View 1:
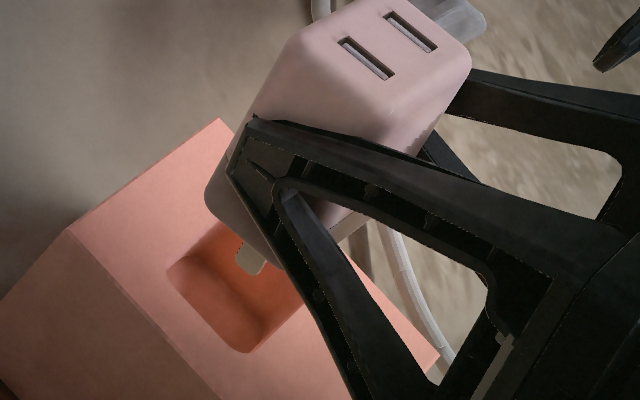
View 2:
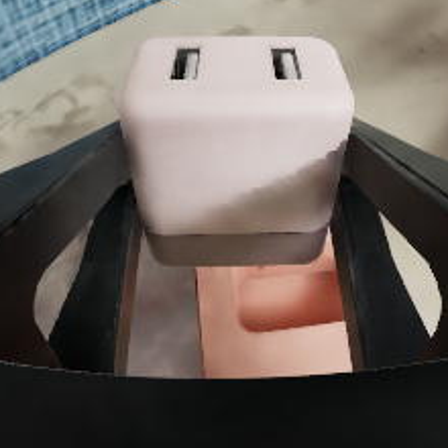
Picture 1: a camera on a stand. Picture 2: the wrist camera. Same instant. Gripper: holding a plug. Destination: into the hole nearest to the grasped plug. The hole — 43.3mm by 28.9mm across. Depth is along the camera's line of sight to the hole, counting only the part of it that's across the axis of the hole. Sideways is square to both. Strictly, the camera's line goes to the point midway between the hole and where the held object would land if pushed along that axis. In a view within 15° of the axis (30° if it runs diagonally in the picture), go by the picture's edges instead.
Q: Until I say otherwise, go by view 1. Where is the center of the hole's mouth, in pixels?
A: (248, 271)

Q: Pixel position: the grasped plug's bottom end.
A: (260, 258)

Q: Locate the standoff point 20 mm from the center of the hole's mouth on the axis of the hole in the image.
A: (295, 225)

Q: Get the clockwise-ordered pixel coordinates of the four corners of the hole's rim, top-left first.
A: (155, 267), (252, 187), (334, 274), (243, 362)

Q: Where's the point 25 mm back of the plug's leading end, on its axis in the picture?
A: (309, 176)

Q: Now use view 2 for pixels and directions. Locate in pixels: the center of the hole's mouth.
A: (300, 284)

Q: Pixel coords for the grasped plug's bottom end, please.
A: (236, 263)

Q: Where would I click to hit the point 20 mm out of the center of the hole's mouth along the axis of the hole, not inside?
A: (307, 260)

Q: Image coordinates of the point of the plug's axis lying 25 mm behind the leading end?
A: (235, 201)

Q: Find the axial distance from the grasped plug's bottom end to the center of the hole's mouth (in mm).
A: 23.6

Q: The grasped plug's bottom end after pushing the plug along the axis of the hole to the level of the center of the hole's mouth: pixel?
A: (238, 292)

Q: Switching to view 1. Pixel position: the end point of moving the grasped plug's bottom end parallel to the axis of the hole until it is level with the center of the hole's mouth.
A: (203, 312)

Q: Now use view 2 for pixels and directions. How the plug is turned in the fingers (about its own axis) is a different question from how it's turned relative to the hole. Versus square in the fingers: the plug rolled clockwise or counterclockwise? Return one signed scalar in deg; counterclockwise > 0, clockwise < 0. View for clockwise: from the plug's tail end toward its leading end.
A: 1

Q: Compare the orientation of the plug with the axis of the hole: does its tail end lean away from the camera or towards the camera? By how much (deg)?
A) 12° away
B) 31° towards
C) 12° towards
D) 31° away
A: A

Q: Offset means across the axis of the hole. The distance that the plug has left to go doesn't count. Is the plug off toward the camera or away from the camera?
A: toward the camera

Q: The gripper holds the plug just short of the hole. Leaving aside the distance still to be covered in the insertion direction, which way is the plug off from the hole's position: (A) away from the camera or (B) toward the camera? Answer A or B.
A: B

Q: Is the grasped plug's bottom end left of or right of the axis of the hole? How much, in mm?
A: 19.6 mm left

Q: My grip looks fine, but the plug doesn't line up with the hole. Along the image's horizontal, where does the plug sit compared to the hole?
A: To the left of it.

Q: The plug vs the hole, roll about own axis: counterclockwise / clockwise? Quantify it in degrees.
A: 4° clockwise
